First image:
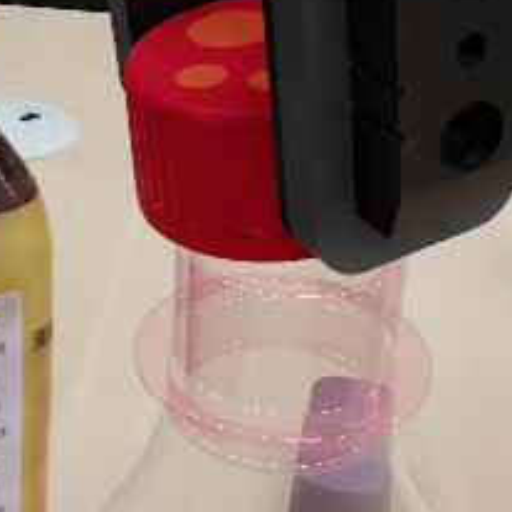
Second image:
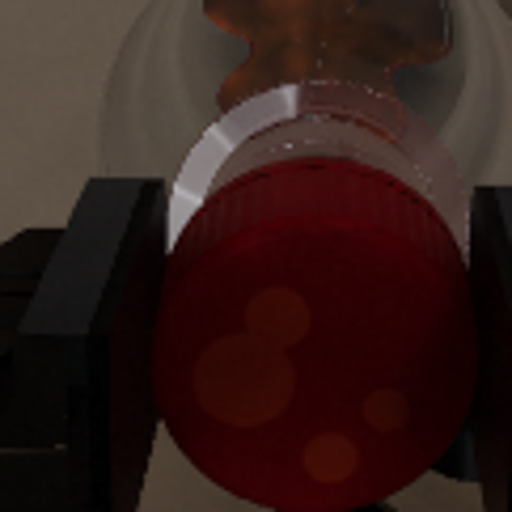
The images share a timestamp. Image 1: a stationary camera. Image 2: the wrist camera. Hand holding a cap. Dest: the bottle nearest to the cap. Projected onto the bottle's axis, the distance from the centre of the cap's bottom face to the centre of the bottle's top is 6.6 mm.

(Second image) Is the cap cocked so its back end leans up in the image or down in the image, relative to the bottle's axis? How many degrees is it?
10° down
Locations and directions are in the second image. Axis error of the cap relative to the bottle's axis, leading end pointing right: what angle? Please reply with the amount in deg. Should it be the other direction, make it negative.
0
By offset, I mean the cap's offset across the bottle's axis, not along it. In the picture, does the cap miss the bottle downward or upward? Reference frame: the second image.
It misses downward in the picture.
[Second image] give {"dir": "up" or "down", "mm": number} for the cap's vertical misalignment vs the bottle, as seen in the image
{"dir": "down", "mm": 2.3}
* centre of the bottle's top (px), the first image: [291, 234]
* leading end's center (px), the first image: [277, 183]
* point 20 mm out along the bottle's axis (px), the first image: [308, 61]
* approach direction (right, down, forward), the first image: [-0.05, 0.91, 0.42]
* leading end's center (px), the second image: [316, 301]
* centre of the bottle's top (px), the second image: [316, 262]
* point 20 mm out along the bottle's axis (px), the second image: [318, 313]
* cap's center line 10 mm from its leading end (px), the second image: [316, 346]
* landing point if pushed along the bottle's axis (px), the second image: [315, 285]
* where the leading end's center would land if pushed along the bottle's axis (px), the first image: [272, 238]
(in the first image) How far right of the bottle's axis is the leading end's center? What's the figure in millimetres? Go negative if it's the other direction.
-1.9
